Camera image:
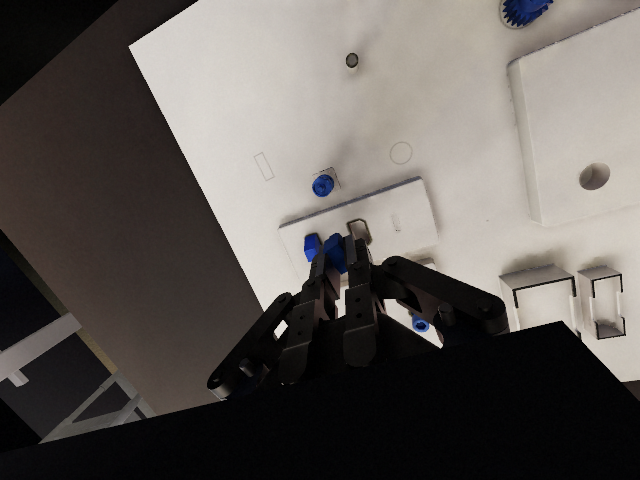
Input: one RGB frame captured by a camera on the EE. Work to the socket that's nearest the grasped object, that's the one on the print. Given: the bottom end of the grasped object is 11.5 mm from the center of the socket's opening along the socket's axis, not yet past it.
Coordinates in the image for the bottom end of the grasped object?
(340, 242)

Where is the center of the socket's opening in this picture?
(359, 233)

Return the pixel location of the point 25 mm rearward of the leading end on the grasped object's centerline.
(339, 259)

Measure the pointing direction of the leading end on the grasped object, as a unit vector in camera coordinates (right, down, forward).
[0.07, -0.46, 0.89]

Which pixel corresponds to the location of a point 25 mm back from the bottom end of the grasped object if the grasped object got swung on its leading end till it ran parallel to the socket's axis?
(337, 255)

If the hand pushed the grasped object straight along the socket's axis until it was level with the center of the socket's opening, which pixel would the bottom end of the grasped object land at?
(341, 236)

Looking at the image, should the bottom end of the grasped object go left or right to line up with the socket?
Right

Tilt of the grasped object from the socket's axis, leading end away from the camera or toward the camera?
Toward

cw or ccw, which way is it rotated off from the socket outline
ccw

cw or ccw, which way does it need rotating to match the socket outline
cw

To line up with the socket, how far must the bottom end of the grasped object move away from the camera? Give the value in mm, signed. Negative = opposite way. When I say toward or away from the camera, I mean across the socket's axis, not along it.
-4.8

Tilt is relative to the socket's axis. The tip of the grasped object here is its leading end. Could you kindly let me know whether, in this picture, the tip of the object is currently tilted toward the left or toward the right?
The tip is tilted toward the left.

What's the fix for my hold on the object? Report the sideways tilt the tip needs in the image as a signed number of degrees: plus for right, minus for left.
5°

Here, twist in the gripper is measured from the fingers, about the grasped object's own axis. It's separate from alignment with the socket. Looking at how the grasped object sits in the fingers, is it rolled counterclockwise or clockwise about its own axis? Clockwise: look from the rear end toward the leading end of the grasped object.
Counterclockwise
